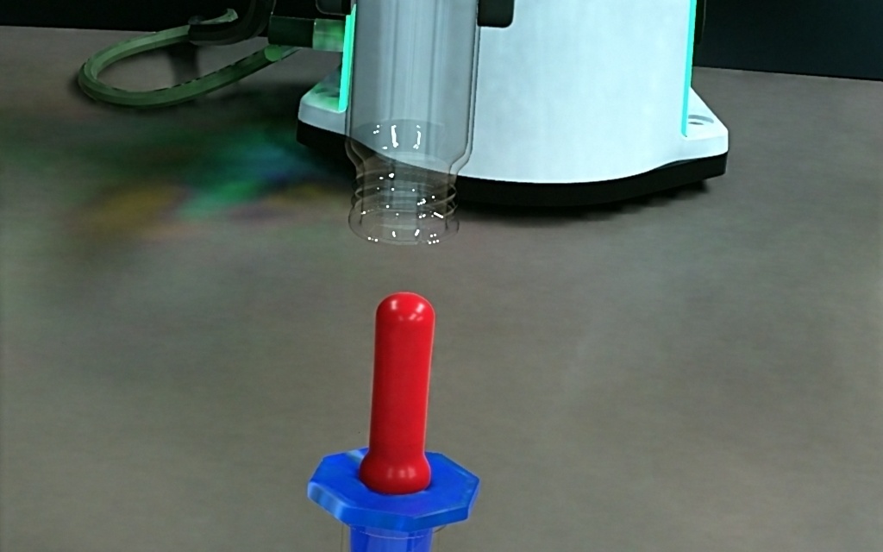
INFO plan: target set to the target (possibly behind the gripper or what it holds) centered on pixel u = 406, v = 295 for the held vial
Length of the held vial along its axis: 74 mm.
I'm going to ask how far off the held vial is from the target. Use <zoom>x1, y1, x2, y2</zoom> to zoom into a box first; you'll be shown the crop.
<zoom>280, 120, 540, 380</zoom>
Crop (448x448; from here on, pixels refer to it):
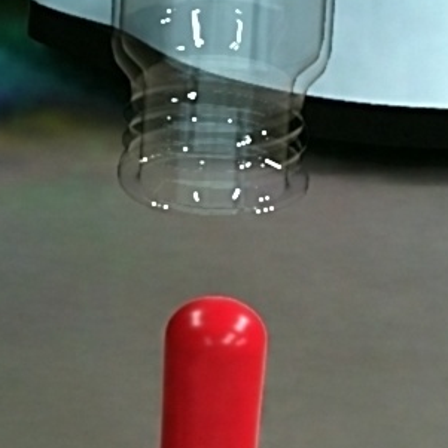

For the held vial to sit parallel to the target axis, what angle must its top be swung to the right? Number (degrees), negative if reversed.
0

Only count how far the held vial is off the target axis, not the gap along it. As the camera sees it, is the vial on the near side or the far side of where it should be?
the near side

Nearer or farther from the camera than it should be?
nearer

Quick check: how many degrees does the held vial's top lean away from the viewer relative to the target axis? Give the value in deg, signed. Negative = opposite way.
-3

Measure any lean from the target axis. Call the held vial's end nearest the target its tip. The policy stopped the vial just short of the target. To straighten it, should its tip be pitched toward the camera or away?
Its tip should be pitched toward the camera.
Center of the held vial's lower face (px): (212, 187)
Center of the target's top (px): (217, 301)
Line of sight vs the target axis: 70 deg
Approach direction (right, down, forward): [-0.07, 0.94, 0.34]
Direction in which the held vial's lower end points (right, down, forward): [-0.06, 0.92, 0.39]
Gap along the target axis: 15.9 mm
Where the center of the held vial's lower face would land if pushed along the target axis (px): (204, 308)
